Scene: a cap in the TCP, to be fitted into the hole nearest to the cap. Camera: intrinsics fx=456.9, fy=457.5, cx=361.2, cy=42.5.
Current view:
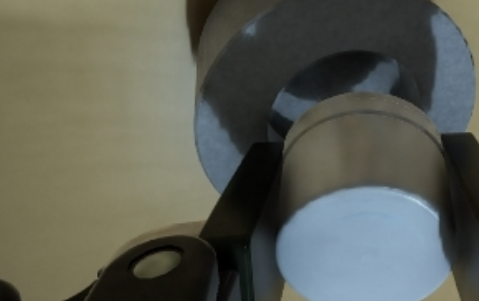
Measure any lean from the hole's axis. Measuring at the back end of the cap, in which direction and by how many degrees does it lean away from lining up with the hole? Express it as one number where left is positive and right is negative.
+14.9°
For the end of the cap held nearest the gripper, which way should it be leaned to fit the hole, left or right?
right
